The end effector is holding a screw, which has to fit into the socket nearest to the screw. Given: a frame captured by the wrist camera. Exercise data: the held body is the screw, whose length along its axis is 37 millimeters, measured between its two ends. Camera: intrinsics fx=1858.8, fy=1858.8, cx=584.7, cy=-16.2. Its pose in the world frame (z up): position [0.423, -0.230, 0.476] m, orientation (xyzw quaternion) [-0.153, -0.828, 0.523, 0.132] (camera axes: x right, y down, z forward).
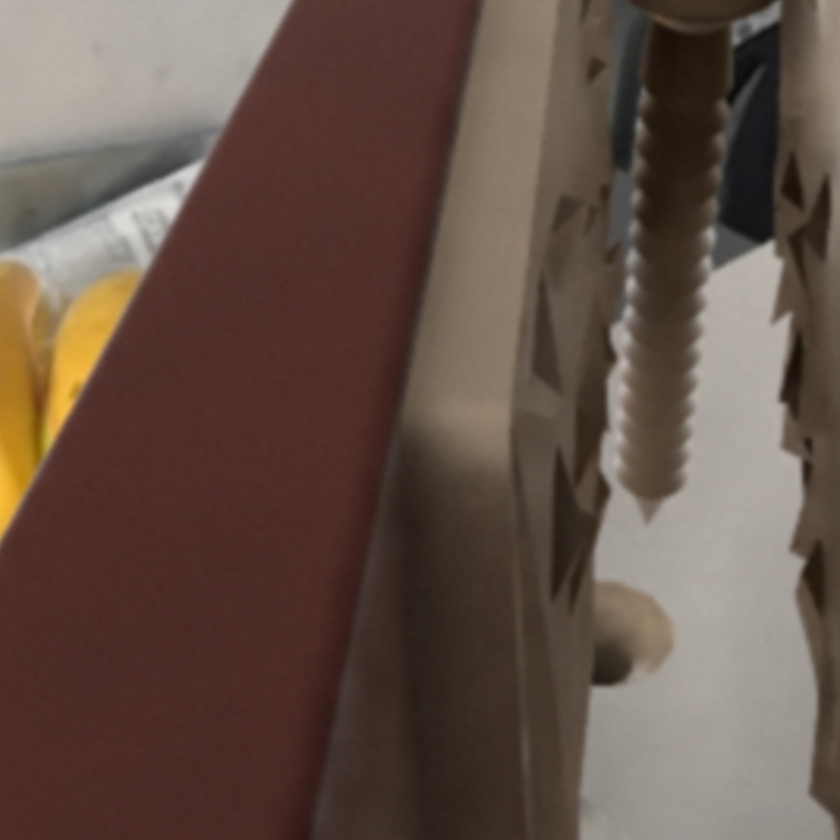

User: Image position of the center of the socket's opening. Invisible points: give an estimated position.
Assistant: (601, 631)
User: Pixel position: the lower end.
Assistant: (646, 526)
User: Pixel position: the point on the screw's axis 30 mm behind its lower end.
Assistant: (686, 78)
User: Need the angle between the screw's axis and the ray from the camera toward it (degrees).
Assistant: 34°
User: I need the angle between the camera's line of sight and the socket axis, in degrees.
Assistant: 46°
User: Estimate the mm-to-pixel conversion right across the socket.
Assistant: 18.9
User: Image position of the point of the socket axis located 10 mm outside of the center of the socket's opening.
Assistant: (613, 481)
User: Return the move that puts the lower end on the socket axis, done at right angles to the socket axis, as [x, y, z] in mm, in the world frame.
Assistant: [0.0, -3.9, 0.0]
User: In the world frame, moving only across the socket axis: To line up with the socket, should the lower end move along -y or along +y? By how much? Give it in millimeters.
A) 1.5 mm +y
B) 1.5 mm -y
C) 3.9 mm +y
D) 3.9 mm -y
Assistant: D
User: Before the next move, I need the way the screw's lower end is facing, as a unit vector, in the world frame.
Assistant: [-0.13, -0.23, -0.96]
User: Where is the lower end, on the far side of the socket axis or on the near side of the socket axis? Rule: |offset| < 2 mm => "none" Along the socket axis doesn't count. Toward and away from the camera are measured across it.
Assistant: Near side
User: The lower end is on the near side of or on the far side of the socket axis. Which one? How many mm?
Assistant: Near side, 3.4 mm
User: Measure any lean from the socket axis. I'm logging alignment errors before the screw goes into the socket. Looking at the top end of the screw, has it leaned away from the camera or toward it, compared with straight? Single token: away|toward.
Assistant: toward
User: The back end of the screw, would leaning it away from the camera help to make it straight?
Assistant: Yes
